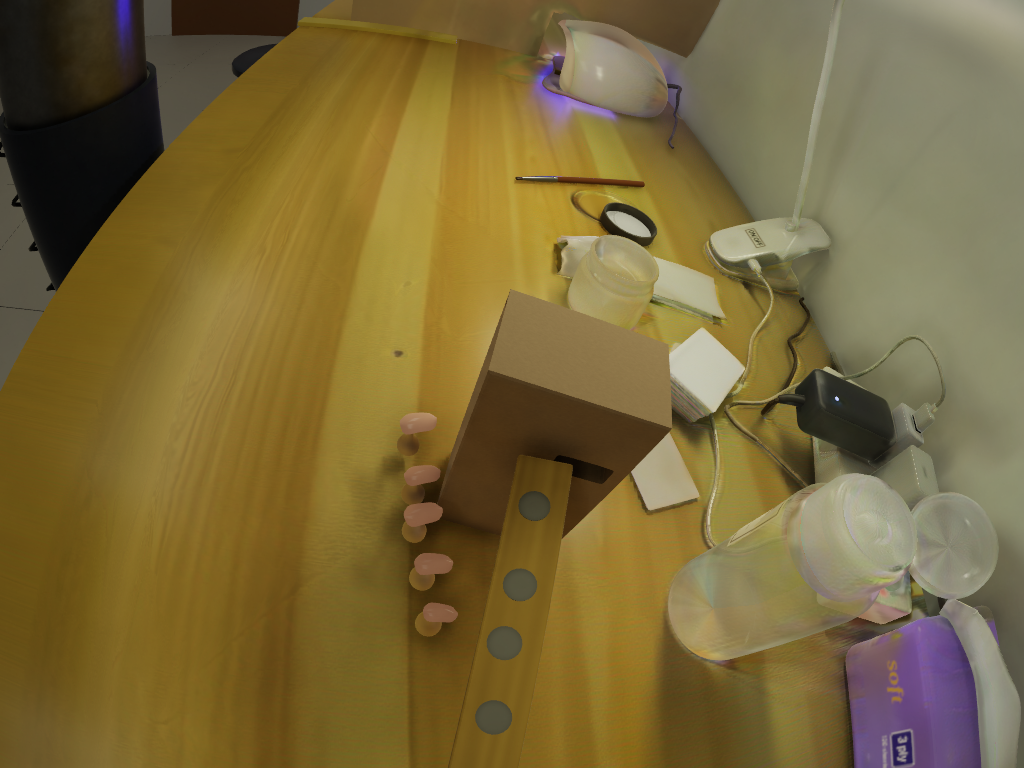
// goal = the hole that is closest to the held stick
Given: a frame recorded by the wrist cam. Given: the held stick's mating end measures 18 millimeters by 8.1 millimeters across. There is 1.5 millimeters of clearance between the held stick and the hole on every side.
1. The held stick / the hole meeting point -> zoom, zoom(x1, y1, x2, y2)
zoom(400, 380, 690, 670)
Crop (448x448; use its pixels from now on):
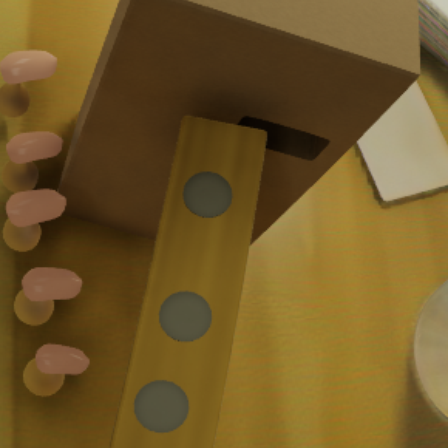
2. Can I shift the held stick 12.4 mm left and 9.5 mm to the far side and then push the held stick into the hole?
Not yet. That move goes the wrong way. Tilt the held stick's tail end 4° to the near side, pivoting on its leading end. Turn it 12° clockwise, as seen from its tail end. Shift the held stick 12.4 mm right and 9.5 mm to the far side. Then push it straight in.
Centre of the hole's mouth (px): [279, 138]
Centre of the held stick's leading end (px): [223, 129]
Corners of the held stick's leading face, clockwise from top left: [183, 112], [268, 129], [262, 145], [180, 129]
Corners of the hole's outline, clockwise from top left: [244, 114], [332, 139], [312, 161], [227, 137]
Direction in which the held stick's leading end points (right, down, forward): [0.19, -0.79, 0.58]
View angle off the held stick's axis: 63°
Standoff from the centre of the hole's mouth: 5.2 mm
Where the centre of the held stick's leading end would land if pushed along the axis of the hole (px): [227, 109]
